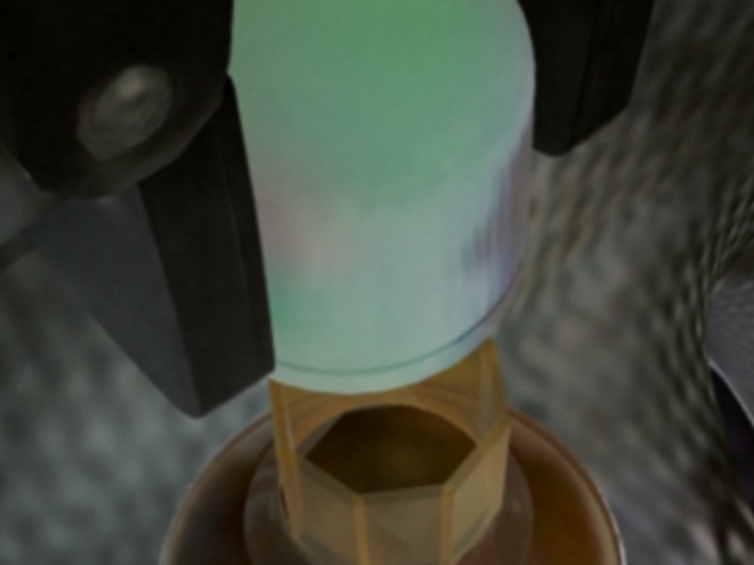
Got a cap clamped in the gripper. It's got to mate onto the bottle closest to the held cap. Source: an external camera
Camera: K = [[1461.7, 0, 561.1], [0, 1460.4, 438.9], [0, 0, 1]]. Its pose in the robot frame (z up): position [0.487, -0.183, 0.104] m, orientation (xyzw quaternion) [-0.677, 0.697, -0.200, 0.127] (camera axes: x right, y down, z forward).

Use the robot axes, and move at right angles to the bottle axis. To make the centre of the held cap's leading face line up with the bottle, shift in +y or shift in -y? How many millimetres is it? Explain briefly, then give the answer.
Move right ≈ 2.8 mm, along [0.04, -1.00, 0.00]
Move away from the camera ≈ 0.4 mm, along [1.00, 0.04, 0.00]
y: 2.8 × -1.0 + 0.4 × 0.04 = -2.8 mm
Final answer: -y, 2.8 mm
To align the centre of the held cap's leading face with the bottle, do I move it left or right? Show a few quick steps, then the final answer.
Lower end at (352, 240), bottle at (389, 396)
Gap along the axis ≈ 28.9 mm
Pushed straight on, it lands at (361, 400)
Its miss has a component of 27.7 px left
Scale that way ≈ 9.77 px/mm
Offset = 27.7 / 9.77 = 2.8 mm
Final answer: right
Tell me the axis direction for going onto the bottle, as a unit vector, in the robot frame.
[0.00, 0.00, -1.00]
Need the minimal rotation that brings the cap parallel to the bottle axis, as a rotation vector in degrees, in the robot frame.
[3, -2, 0]
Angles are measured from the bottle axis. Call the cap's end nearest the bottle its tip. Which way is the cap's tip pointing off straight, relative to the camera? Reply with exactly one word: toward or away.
toward
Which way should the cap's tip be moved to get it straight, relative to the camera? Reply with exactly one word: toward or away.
away
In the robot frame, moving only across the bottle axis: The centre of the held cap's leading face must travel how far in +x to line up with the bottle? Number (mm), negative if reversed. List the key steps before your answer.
Move right ≈ 2.8 mm, along [0.04, -1.00, 0.00]
Move away from the camera ≈ 0.4 mm, along [1.00, 0.04, 0.00]
x: 2.8 × 0.04 + 0.4 × 1.0 = 0.5 mm
Final answer: 0.5
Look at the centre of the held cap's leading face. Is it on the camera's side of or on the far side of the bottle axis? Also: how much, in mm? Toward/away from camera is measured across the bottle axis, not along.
camera's side, 0.4 mm
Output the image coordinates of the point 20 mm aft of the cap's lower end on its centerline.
(330, 75)
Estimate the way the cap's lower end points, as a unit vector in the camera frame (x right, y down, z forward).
[-0.04, 0.49, 0.87]
